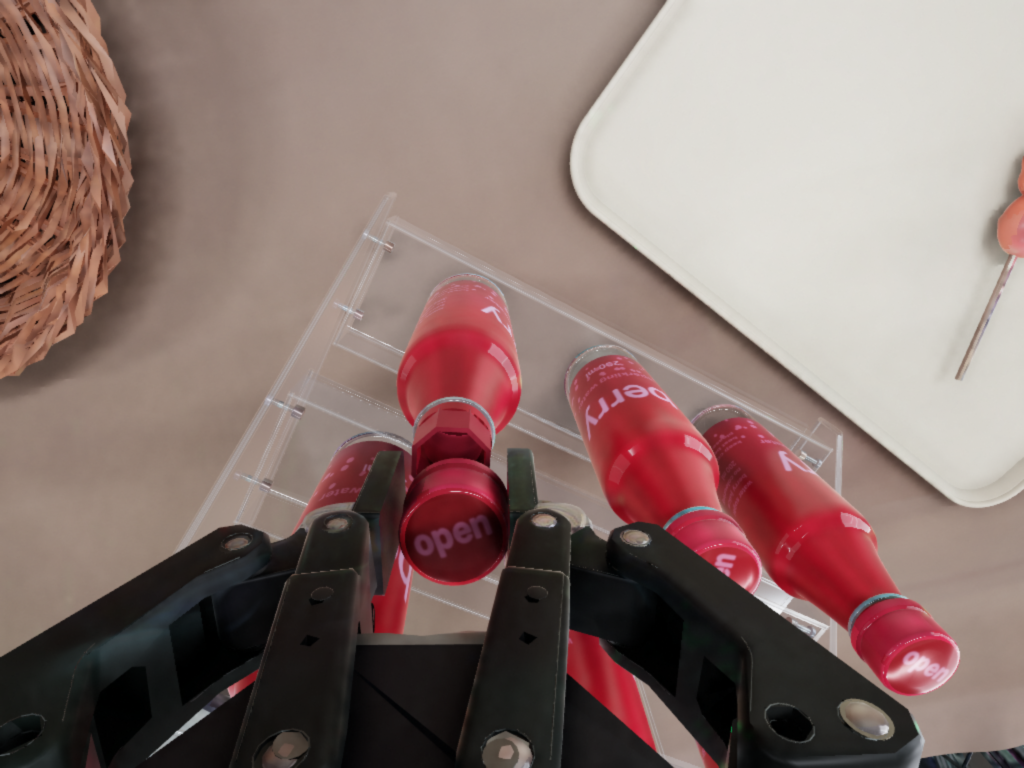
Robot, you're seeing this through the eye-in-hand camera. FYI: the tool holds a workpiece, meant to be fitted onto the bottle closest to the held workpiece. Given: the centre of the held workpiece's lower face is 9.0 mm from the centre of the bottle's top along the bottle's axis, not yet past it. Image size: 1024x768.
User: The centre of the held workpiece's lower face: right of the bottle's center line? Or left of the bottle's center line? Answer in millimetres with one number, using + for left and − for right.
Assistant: -3.0
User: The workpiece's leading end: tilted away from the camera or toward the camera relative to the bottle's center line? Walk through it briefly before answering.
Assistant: Leading end at (457, 507)
10 mm back along its center line: (455, 524)
If it were straight, that would be at (456, 528)
The difference has a component of 3.7 px toward the camera
At about 3.28 px/mm, that's 3.7 / 3.28 = 1.1 mm
Its tail end leans asin(1.1 / 10) = 6° that way, so its leading end points away from the camera
So: away
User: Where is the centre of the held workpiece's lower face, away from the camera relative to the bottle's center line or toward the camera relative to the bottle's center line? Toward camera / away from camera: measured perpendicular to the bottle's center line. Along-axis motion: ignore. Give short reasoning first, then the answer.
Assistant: Leading end at (457, 507), bottle at (450, 463)
Gap along the axis ≈ 9.0 mm
Pushed straight on, it lands at (458, 490)
Its miss has a component of 27.1 px away from the camera
Scale that way ≈ 3.05 px/mm
Offset = 27.1 / 3.05 = 8.9 mm
So: away
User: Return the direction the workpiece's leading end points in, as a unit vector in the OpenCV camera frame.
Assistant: [-0.04, -0.23, 0.97]
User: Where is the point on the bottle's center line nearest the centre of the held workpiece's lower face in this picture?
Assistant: (449, 478)
